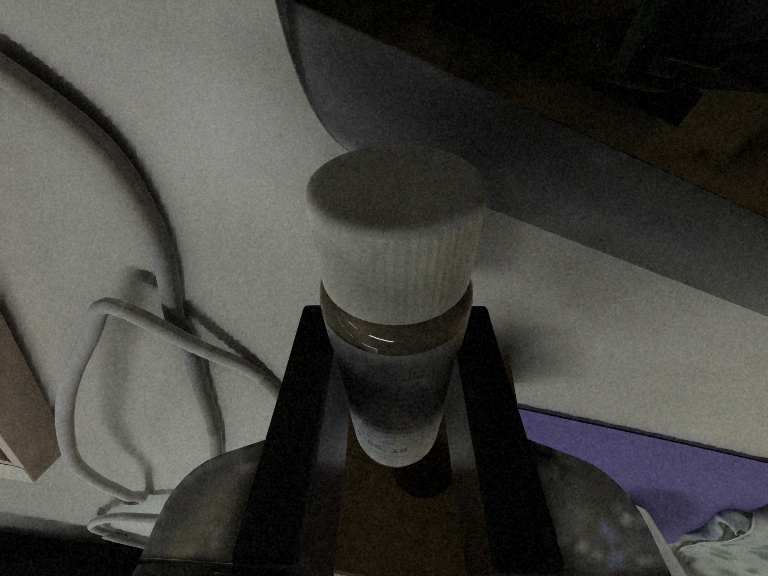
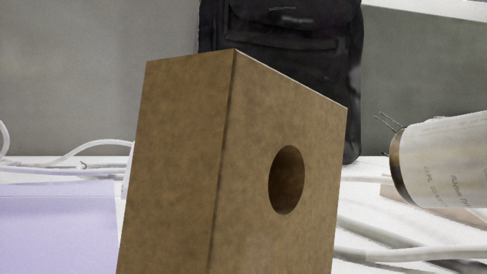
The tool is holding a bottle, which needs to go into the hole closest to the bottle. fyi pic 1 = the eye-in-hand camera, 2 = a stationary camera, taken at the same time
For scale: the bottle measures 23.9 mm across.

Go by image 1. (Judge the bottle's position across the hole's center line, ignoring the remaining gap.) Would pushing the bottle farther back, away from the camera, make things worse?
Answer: No
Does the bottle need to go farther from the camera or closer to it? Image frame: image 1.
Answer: Farther from the camera, by 8.0 mm.
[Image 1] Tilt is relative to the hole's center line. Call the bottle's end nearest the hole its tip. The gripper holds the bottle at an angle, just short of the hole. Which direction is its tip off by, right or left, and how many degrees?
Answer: Left, 8.2 degrees
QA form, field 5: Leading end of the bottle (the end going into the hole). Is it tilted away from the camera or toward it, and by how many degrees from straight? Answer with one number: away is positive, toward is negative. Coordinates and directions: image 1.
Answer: 16.0°
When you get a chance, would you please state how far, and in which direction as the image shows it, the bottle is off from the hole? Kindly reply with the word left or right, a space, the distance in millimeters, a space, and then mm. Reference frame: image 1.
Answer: left 4.3 mm
